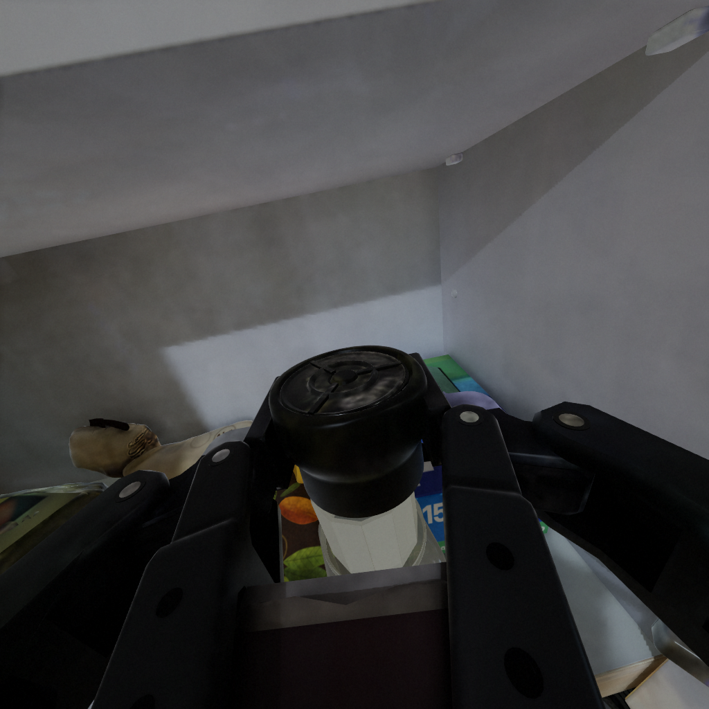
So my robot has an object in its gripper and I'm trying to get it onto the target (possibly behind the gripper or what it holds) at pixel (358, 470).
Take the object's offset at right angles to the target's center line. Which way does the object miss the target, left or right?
right
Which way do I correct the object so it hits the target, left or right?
left
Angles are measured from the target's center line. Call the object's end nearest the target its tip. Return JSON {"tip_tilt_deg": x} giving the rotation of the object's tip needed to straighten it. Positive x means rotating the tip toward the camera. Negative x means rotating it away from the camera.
{"tip_tilt_deg": -3.5}
